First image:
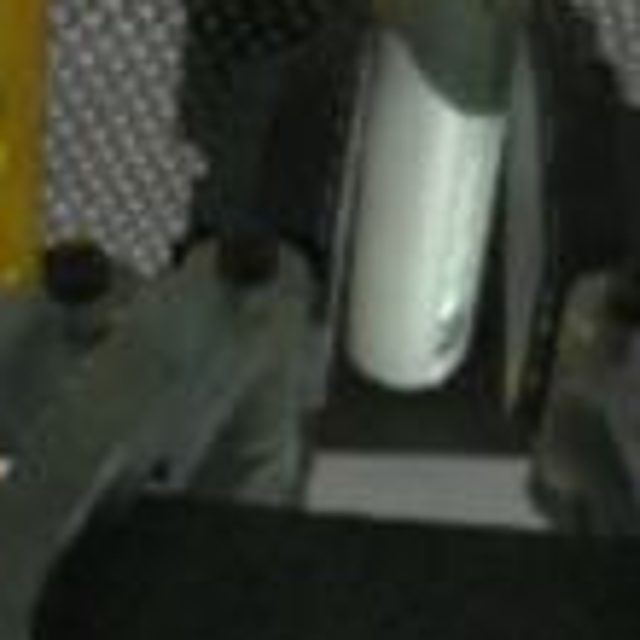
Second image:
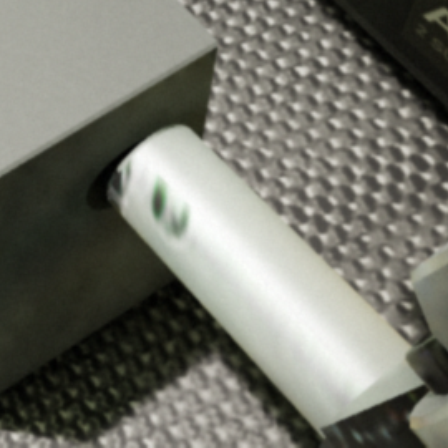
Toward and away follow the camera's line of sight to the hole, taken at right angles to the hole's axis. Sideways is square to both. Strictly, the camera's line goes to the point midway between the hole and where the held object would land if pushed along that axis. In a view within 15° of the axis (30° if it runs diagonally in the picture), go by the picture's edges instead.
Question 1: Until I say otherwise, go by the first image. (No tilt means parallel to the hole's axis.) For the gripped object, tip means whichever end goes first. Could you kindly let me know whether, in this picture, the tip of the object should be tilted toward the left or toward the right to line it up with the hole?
The tip should be tilted toward the left.

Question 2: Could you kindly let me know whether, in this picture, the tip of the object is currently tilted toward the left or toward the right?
The tip is tilted toward the right.

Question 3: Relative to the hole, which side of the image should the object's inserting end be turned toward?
Left

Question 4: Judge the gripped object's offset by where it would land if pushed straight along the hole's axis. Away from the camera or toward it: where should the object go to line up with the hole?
Away from it

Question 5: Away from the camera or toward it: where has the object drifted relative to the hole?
Toward it

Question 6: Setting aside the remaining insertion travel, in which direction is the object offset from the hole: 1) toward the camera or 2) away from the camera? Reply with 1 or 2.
1
